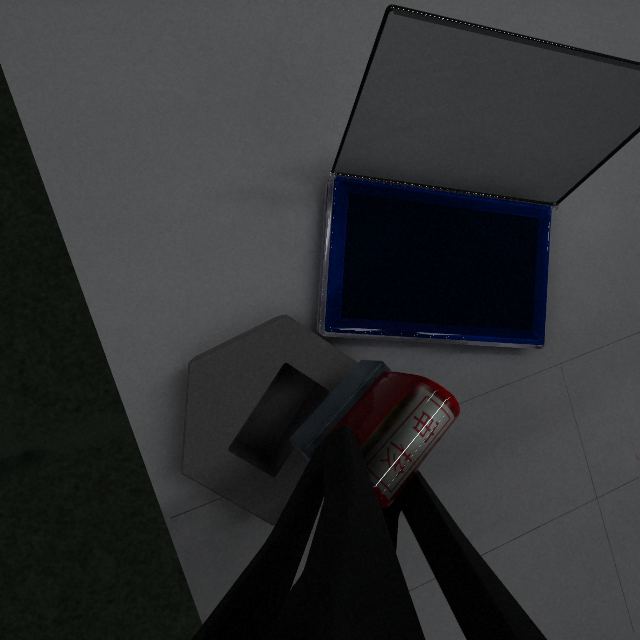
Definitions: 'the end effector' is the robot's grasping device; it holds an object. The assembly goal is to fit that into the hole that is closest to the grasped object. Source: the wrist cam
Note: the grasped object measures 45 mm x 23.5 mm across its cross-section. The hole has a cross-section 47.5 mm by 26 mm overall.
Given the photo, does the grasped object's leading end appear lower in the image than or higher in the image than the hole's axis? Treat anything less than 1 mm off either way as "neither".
higher
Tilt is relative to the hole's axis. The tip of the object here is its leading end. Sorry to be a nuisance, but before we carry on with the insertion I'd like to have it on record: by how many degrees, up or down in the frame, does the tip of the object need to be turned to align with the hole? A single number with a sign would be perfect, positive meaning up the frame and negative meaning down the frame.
+3°
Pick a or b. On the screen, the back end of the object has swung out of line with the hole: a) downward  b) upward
b
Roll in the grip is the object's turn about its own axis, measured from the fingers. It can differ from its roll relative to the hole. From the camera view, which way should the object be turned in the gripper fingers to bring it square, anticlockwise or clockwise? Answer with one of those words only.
anticlockwise
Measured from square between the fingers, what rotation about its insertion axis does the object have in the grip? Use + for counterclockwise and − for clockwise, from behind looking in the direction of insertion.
-13°
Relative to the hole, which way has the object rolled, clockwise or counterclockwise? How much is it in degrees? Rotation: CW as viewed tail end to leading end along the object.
13 deg clockwise
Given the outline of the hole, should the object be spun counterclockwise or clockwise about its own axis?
counterclockwise
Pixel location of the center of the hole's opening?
[279, 419]
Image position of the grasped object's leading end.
[345, 417]
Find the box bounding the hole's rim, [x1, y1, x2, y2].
[227, 361, 330, 478]
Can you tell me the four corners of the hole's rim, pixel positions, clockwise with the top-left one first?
[285, 361], [330, 391], [274, 478], [227, 450]
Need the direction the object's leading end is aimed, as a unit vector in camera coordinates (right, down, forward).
[-0.33, 0.07, 0.94]
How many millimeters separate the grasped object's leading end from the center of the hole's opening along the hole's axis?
Hard to tell from nearly end-on: about 20 to 42 mm. A side view would help.
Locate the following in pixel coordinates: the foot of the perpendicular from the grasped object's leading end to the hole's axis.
[288, 436]
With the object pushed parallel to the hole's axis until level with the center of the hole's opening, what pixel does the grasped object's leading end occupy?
[328, 404]
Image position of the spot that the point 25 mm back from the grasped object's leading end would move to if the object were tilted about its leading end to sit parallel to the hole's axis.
[364, 433]
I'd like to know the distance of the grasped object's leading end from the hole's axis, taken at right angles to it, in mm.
24
